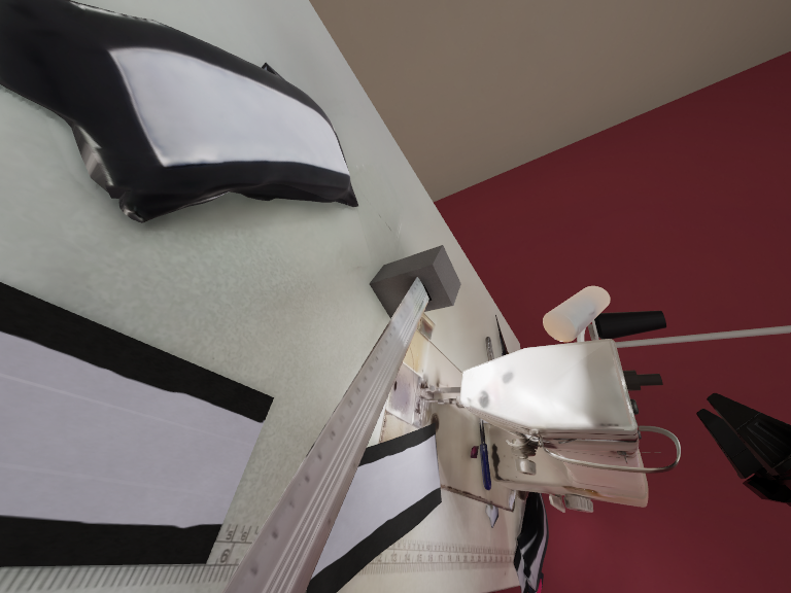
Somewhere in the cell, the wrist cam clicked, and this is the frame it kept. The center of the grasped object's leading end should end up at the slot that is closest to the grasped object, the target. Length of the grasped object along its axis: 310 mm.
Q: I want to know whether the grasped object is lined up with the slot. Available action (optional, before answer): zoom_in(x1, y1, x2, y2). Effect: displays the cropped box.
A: zoom_in(340, 230, 470, 360)
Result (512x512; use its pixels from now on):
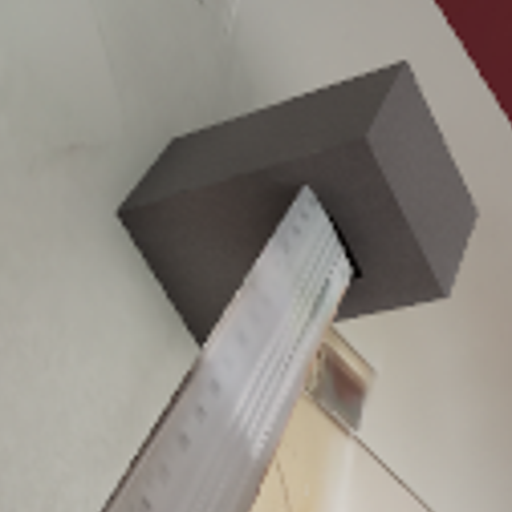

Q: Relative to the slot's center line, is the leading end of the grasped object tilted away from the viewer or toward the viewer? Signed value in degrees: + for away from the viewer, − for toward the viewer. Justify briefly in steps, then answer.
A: Leading end at [329, 229]
50 mm back along its center line: [288, 309]
If it were straight, that would be at [272, 342]
The difference has a component of 33.0 px toward the viewer
At about 3.04 px/mm, that's 33.0 / 3.04 = 10.9 mm
Its tail end leans asin(10.9 / 50) = 13° that way, so its leading end points away from the viewer
Final answer: 13

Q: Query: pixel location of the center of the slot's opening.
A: [334, 234]

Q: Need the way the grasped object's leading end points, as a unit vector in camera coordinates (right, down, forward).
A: [0.28, -0.41, 0.87]

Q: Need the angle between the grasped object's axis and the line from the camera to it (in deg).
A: 25°

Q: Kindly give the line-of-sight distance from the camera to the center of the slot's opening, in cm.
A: 32.0 cm

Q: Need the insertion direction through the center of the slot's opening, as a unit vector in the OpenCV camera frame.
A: [0.35, -0.57, 0.74]

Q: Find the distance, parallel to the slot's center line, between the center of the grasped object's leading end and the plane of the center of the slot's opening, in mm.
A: 3.5 mm

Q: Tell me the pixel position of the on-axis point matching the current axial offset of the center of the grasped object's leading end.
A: [330, 241]

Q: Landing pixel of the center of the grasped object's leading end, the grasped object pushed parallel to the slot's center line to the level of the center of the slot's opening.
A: [333, 222]
